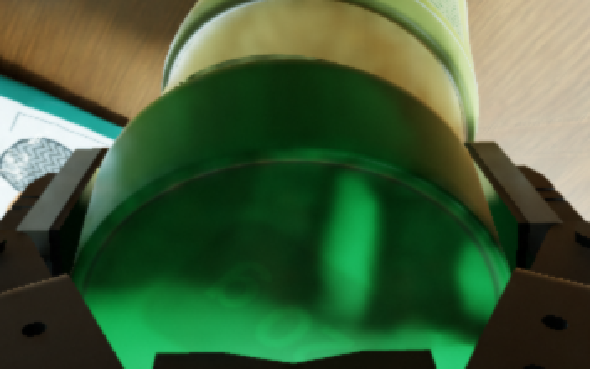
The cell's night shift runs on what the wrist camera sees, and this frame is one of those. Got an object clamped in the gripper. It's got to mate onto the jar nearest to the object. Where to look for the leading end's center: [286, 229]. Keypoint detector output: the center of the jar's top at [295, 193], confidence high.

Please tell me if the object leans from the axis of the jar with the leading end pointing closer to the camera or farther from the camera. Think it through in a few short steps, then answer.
If it were straight, the object would be seen about 46° from end-on
It's seen about 41° from end-on
Its back end leans 46 - 41 = 5° closer to the camera, so its leading end points farther from the camera
So: Farther
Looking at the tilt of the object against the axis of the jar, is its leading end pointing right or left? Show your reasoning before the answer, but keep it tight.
Leading end at [286, 229]
20 mm back along its center line: [289, 319]
If it were straight, that would be at [264, 323]
The difference has a component of 23.4 px right
At about 6.59 px/mm, that's 23.4 / 6.59 = 3.6 mm
Its back end leans asin(3.6 / 20) = 10° that way, so its leading end points left
So: Left
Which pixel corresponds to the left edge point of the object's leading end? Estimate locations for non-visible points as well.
[91, 202]
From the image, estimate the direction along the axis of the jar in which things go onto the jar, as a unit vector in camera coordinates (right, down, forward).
[0.19, -0.51, 0.84]
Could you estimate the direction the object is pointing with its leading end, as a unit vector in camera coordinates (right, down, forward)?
[0.00, -0.45, 0.89]
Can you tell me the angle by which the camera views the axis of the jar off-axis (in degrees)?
44°
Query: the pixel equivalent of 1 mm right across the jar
5.4
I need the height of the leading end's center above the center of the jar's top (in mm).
9.3 mm
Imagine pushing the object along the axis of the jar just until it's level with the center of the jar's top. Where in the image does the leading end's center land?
[295, 192]
